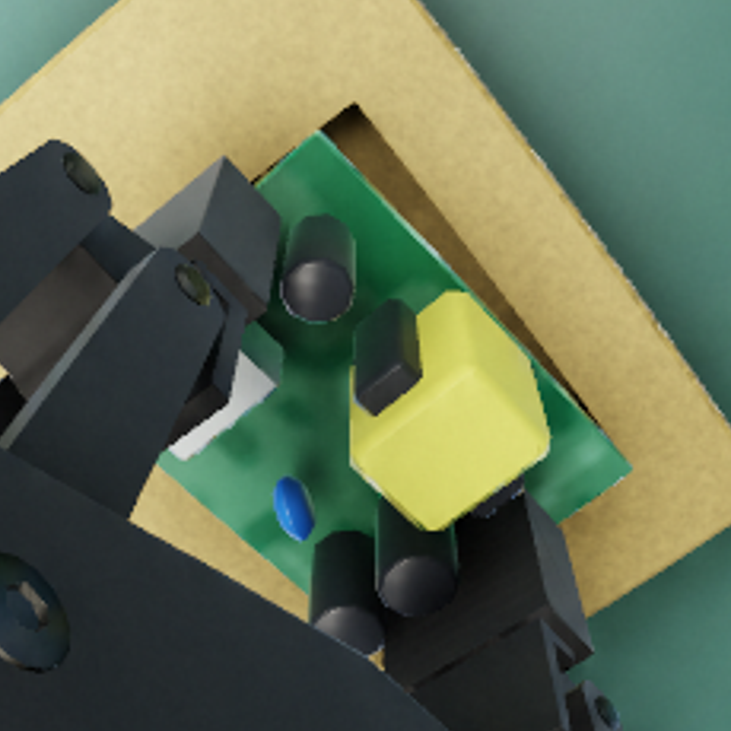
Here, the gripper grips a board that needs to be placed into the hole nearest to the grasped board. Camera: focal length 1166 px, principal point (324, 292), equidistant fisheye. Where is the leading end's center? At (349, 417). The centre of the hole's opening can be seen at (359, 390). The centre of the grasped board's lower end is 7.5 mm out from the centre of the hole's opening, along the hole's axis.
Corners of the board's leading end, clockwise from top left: (54, 364), (318, 127), (632, 463), (373, 643)
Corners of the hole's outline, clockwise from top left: (88, 310), (354, 100), (630, 466), (361, 640)
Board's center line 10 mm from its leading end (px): (348, 472)
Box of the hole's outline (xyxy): [88, 100, 630, 640]
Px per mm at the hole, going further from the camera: 8.9
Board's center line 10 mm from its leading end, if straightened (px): (338, 454)
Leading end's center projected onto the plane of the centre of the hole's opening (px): (356, 394)
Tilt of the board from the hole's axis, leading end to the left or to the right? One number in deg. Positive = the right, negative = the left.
-8
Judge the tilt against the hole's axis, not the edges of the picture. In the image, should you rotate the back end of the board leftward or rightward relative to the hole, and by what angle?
Leftward, 8°
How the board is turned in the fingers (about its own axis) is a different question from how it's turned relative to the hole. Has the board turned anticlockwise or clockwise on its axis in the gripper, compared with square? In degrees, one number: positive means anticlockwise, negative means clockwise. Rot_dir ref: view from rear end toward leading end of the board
3
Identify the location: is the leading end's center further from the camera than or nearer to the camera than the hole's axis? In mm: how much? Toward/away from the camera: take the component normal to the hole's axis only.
0.5 mm further
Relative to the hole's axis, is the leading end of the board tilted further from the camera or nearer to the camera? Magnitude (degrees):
9° nearer
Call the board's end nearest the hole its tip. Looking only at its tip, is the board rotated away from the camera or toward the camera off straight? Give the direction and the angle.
Toward the camera, 9°
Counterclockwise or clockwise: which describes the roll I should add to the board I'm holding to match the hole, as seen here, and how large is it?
Clockwise, 4°.
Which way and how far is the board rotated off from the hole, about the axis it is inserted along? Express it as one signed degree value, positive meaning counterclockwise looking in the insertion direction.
+4°
